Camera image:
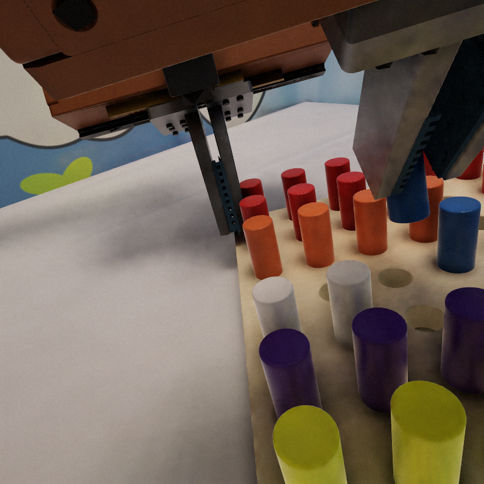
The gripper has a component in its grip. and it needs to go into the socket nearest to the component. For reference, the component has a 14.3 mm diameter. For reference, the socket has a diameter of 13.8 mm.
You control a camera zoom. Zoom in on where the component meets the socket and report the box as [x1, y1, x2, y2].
[314, 170, 484, 340]
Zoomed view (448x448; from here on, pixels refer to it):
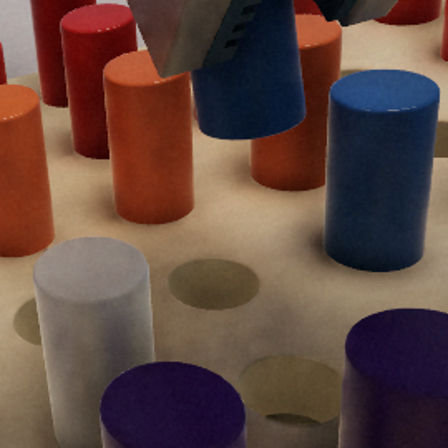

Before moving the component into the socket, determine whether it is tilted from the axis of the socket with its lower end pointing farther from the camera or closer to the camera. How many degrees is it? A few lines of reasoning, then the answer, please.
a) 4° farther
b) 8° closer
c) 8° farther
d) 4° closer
If it were straight, the component would be seen about 61° from end-on
It's seen about 69° from end-on
Its upper end leans 69 - 61 = 8° farther from the camera, so its lower end points closer to the camera
Answer: b

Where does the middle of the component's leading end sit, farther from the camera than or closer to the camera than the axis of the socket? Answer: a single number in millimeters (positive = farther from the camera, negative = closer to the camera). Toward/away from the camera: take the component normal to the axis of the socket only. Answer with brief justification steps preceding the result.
Lower end at [251, 122], socket at [213, 281]
Gap along the axis ≈ 30.5 mm
Pushed straight in, it lands at [252, 288]
Its miss has a component of 6.0 px closer to the camera
Scale that way ≈ 3.74 px/mm
Offset = 6.0 / 3.74 = 1.6 mm
Answer: -1.6

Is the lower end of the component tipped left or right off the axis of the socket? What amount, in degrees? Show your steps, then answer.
Lower end at [251, 122]
10 mm back along its center line: [242, 57]
If it were straight, that would be at [251, 60]
The difference has a component of 8.5 px left
At about 7.76 px/mm, that's 8.5 / 7.76 = 1.1 mm
Its upper end leans asin(1.1 / 10) = 6° that way, so its lower end points right
Answer: right, 6°

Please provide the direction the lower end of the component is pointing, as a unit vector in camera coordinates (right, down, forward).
[0.28, 0.91, 0.32]
